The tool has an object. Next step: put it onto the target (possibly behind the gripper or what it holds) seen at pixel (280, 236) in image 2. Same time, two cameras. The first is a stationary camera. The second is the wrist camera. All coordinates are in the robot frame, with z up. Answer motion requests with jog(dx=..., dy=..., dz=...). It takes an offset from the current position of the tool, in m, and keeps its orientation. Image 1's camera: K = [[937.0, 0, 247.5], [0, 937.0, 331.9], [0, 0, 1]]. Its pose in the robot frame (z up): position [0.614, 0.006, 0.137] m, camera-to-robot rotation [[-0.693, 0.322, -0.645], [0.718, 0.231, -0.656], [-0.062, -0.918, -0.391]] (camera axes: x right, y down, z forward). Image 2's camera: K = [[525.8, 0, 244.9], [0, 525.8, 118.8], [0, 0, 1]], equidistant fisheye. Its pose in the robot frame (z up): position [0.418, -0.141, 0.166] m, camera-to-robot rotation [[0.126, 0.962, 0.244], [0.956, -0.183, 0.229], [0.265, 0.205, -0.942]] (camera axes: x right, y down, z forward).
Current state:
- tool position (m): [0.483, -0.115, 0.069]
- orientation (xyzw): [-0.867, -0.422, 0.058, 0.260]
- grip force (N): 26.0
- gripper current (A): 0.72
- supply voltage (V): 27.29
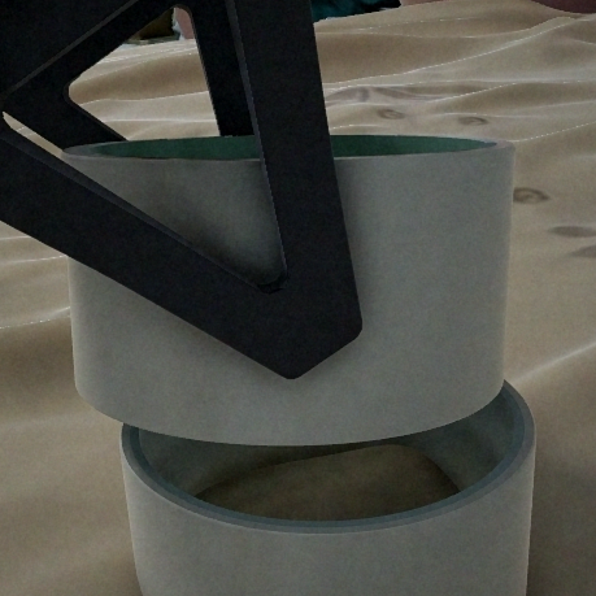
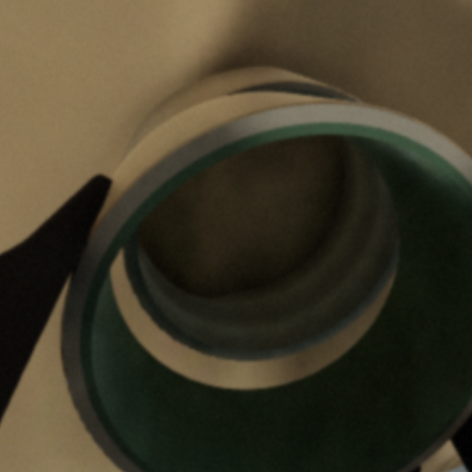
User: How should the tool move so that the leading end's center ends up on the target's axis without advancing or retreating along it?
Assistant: jog(dx=-0.002, dy=0.008, dz=0.000)
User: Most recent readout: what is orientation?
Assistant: [-0.867, -0.422, 0.058, 0.260]
